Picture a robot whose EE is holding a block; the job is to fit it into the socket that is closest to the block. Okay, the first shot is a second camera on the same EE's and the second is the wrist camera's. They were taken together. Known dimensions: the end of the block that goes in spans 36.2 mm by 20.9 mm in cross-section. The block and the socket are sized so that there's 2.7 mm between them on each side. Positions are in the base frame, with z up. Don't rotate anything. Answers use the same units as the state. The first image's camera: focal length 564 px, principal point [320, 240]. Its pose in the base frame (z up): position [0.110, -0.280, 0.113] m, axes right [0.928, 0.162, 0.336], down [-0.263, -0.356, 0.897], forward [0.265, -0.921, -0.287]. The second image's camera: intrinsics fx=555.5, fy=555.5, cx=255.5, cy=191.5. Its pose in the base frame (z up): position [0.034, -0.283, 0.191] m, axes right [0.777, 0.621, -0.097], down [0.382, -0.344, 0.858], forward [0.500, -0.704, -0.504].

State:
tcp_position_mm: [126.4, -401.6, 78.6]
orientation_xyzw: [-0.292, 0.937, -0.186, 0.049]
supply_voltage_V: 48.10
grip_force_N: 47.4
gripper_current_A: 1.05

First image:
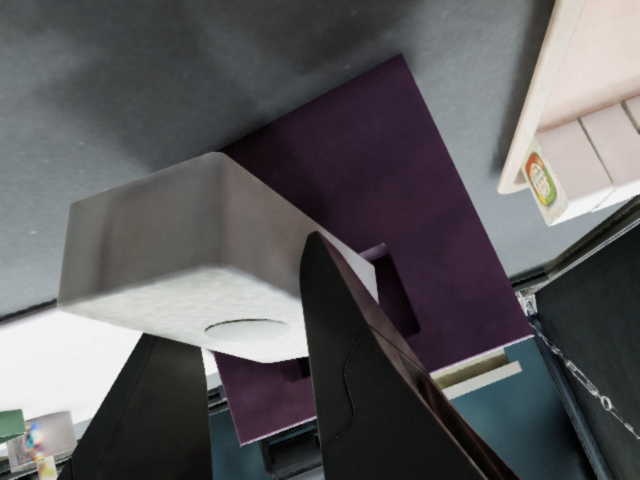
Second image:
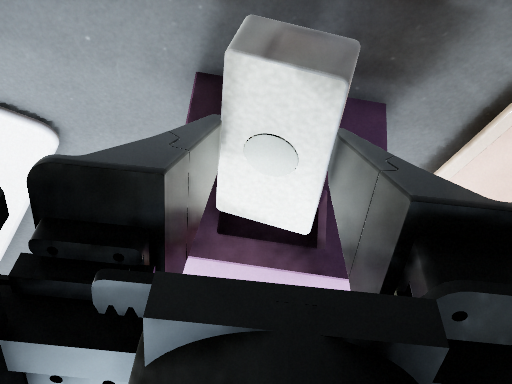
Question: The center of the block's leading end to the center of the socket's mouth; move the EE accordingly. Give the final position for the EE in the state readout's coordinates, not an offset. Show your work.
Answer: Now at [126.4, -401.6, 78.6]
Move by [4.9, -2.6, 0.3]
x: 126.4 + 4.9 = 131.3
y: -401.6 - 2.6 = -404.2
z: 78.6 + 0.3 = 78.9
Answer: [131.3, -404.2, 78.9]
